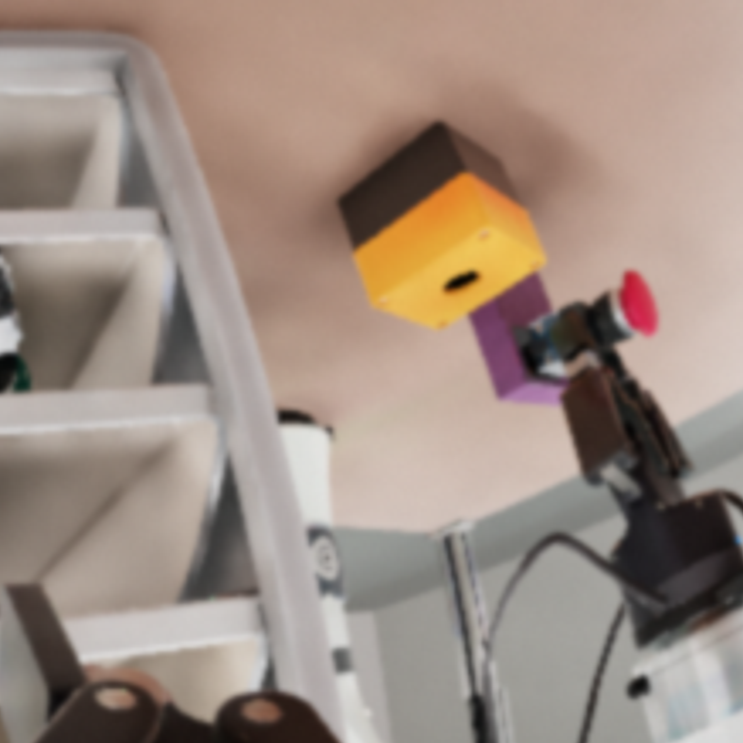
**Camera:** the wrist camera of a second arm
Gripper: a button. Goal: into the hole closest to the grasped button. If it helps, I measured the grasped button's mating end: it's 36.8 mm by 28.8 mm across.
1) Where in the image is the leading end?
(541, 352)
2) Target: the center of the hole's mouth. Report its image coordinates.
(536, 353)
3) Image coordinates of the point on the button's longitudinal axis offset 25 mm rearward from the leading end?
(573, 337)
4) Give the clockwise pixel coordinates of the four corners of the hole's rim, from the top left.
(513, 328), (542, 334), (558, 378), (529, 374)
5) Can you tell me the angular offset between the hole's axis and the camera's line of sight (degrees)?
66°
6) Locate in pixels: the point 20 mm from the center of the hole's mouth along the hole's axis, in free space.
(560, 337)
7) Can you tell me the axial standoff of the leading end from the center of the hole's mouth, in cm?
0.17 cm
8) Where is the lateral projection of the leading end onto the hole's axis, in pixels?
(538, 352)
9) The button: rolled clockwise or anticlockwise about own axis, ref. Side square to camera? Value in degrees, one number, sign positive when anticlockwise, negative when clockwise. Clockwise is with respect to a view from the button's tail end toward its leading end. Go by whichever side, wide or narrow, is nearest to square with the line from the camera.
-17
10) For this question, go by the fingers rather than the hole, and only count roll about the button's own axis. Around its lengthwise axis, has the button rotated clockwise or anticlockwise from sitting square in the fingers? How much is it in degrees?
Anticlockwise, 2°
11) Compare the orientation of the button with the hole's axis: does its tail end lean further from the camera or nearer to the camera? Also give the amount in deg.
Nearer, 2°
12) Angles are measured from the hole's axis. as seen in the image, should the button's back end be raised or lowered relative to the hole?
it should be raised.
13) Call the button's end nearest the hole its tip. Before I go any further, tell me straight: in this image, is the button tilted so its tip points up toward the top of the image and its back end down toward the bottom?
Yes
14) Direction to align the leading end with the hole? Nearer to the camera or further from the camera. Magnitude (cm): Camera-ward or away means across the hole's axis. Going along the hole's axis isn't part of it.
Can't tell exactly from this view: probably between 2.20 cm nearer and 0.00 cm. A closer look or another angle would help.
